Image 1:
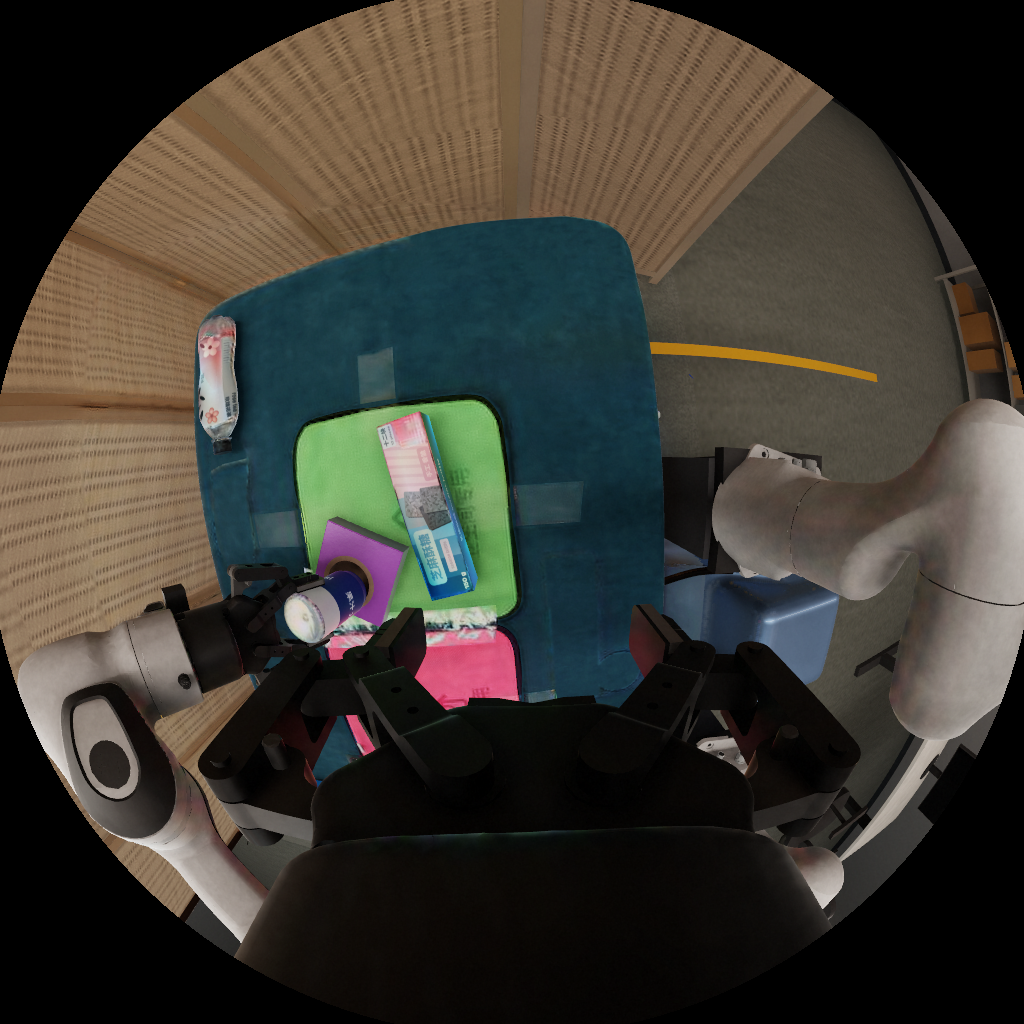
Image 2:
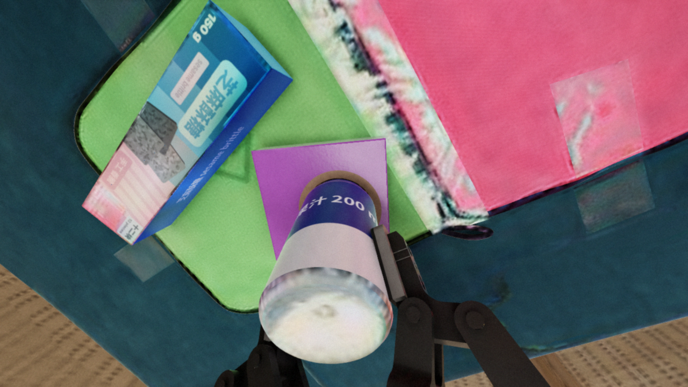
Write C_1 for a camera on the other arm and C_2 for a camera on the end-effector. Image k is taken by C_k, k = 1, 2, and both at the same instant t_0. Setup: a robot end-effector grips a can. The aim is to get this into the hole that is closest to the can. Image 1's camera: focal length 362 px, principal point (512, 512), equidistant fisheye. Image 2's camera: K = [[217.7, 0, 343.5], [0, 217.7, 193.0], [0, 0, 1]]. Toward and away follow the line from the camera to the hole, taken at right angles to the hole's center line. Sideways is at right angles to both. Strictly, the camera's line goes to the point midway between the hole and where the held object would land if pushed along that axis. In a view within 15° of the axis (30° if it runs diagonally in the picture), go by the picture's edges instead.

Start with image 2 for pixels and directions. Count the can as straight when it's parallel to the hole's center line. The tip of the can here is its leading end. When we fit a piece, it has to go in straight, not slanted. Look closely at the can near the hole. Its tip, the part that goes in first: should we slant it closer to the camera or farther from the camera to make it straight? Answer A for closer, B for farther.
B
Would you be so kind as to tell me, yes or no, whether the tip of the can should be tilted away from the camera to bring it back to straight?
Yes
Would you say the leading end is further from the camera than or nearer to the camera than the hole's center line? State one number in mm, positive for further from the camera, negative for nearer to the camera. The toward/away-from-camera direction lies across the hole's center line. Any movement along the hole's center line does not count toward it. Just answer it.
-7.8
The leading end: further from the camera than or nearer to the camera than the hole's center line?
Nearer
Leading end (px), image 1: (349, 589)
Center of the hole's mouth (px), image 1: (348, 582)
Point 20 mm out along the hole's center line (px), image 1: (341, 588)
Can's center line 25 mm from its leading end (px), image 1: (339, 596)
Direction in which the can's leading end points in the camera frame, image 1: [0.13, -0.15, 0.98]
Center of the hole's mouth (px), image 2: (339, 211)
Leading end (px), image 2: (339, 207)
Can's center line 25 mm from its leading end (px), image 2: (337, 224)
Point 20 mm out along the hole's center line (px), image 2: (336, 221)
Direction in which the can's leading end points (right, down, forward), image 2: [0.05, -0.43, 0.90]
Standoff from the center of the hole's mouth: 10.0 mm
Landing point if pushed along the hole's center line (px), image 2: (341, 202)
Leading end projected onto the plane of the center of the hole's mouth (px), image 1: (352, 586)
